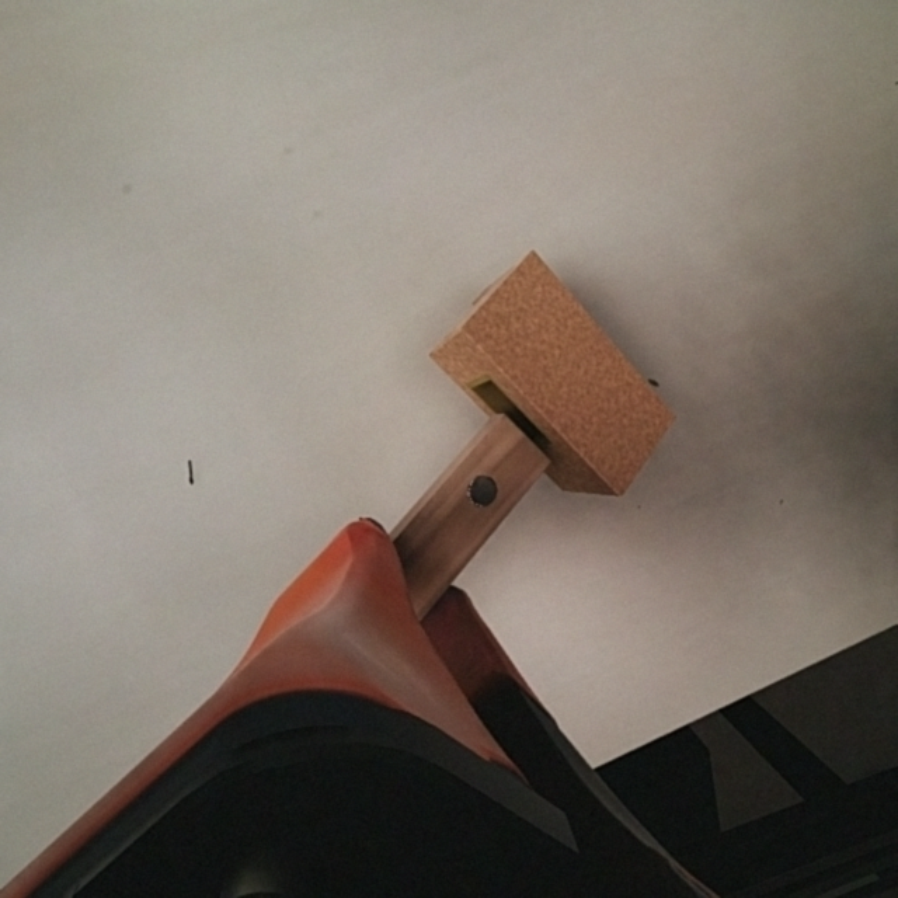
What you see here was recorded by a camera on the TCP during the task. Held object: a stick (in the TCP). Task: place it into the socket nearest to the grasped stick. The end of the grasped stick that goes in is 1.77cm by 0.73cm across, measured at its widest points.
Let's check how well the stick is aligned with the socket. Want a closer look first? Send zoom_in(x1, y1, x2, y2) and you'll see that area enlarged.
zoom_in(310, 290, 660, 640)
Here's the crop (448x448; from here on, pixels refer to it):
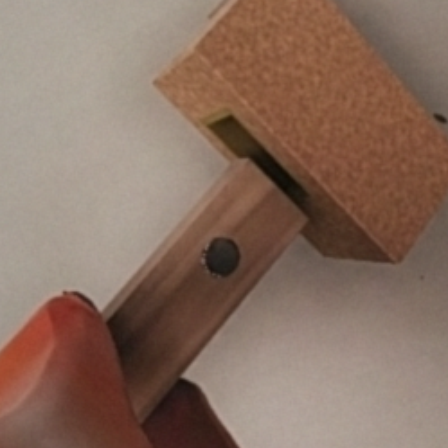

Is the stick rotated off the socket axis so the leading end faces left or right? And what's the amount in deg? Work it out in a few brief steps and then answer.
Leading end at (272, 188)
30 mm back along its center line: (173, 305)
If it were straight, that would be at (177, 308)
The difference has a component of 4.9 px left
At about 5.42 px/mm, that's 4.9 / 5.42 = 0.9 mm
Its tail end leans asin(0.9 / 30) = 2° that way, so its leading end points right
Final answer: right, 2°

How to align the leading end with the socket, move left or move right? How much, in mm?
left, 5.8 mm

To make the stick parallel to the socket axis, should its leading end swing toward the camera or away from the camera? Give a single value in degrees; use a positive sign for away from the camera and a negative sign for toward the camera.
5

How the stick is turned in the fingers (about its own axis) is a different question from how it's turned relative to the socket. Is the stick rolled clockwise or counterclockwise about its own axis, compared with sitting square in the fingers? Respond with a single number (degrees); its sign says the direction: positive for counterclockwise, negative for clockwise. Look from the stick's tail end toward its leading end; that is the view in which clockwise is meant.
6

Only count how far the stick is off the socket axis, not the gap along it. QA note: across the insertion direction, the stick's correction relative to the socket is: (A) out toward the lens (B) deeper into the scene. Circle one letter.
A

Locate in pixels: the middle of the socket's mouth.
(257, 160)

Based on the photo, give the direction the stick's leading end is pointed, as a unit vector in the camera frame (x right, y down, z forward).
[0.65, -0.74, 0.17]

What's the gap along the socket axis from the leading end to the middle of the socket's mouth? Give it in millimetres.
1.9 mm

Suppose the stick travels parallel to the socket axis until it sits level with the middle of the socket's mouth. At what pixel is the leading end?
(277, 181)
